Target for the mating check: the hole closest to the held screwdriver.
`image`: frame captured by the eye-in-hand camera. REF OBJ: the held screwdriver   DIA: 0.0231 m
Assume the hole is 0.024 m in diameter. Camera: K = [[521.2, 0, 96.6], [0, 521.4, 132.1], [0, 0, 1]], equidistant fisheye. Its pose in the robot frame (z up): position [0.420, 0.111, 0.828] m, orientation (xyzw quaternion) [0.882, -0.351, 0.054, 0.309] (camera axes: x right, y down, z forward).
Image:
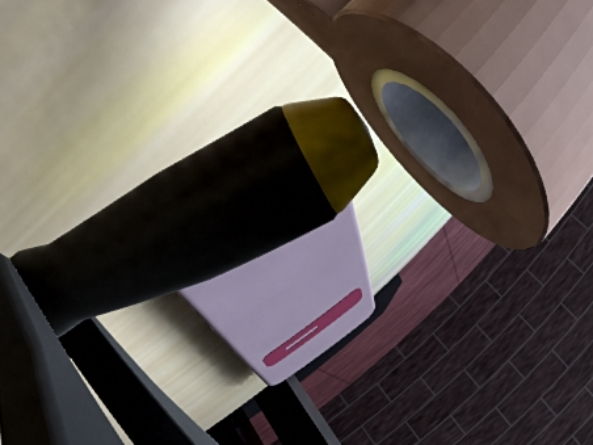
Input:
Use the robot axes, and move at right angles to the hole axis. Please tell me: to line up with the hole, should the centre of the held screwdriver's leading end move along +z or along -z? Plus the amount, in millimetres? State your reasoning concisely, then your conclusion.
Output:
Move toward the bottom of the picture ≈ 9.0 mm, along [0.00, -0.53, 0.85]
Move to the far side ≈ -4.5 mm, along [0.00, -0.85, -0.53]
z: 9.0 × 0.85 + -4.5 × -0.53 = 10.0 mm
Answer: +z, 10.0 mm
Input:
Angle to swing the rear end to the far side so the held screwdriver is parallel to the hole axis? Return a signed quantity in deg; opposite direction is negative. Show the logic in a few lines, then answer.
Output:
If it were straight, the held screwdriver would be seen about 74° from end-on
It's seen about 87° from end-on
Its rear end leans 87 - 74 = 13° to the far side, so its leading end points to the near side
Answer: -13
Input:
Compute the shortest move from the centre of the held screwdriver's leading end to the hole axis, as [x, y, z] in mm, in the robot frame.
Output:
[0.0, -0.9, 10.1]
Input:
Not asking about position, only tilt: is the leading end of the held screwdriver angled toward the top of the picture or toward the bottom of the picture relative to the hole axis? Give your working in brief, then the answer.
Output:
Leading end at (367, 127)
50 mm back along its center line: (139, 247)
If it were straight, that would be at (154, 309)
The difference has a component of 64.1 px toward the top of the picture
At about 5.16 px/mm, that's 64.1 / 5.16 = 12.4 mm
Its rear end leans asin(12.4 / 50) = 14° that way, so its leading end points toward the bottom of the picture
Answer: Down
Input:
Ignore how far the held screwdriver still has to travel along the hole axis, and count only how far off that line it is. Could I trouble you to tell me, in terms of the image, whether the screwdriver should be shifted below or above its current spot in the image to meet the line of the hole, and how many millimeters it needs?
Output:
Below, 9.0 mm
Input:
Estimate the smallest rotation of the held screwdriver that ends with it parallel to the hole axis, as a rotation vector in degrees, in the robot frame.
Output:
[0, 18, -2]
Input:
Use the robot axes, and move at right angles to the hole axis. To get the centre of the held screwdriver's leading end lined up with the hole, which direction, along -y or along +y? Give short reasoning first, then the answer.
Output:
Move toward the bottom of the picture ≈ 9.0 mm, along [0.00, -0.53, 0.85]
Move to the far side ≈ -4.5 mm, along [0.00, -0.85, -0.53]
y: 9.0 × -0.53 + -4.5 × -0.85 = -0.9 mm
Answer: -y
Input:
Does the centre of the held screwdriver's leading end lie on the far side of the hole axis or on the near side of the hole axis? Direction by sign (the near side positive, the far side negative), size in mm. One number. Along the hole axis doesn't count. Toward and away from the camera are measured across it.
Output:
-4.5
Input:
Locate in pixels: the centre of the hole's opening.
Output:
(430, 137)
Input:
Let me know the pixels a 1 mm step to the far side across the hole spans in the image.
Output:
2.0
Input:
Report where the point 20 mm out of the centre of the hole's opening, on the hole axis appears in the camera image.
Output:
(347, 217)
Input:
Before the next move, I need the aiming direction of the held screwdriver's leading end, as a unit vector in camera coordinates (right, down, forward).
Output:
[0.79, -0.48, -0.39]
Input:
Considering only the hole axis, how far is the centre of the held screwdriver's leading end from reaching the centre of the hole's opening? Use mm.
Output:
5.9 mm
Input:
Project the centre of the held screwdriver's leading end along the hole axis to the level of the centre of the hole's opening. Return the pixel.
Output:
(390, 105)
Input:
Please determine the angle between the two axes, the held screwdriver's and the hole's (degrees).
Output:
19°
